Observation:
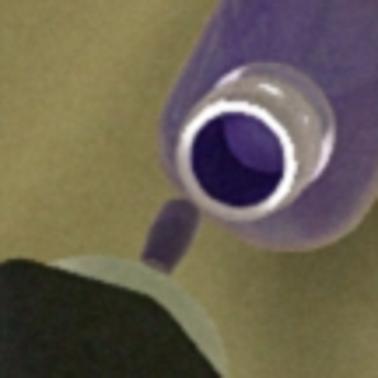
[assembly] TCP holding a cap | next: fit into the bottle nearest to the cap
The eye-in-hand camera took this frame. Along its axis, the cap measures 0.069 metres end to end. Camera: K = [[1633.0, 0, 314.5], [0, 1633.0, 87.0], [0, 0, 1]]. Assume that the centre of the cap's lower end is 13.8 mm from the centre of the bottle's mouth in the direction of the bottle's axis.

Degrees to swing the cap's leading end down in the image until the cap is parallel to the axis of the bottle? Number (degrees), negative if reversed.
6

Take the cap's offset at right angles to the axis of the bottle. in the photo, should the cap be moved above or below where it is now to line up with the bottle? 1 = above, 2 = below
1

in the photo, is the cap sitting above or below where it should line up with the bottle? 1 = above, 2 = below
2

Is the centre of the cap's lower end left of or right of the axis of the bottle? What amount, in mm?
left, 1 mm

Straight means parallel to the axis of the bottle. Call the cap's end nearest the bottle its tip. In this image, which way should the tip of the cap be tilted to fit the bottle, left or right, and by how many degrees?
Right, 5 degrees

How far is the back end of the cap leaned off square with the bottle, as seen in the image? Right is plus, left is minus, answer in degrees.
5°
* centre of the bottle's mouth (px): (237, 160)
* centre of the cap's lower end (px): (182, 213)
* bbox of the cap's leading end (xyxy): [158, 191, 205, 234]
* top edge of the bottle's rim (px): (236, 112)
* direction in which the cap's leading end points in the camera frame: [0.11, -0.31, 0.94]
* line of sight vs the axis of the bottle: 20 deg
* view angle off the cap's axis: 25 deg
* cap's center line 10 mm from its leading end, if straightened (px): (146, 248)
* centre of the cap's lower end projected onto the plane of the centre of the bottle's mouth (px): (223, 172)
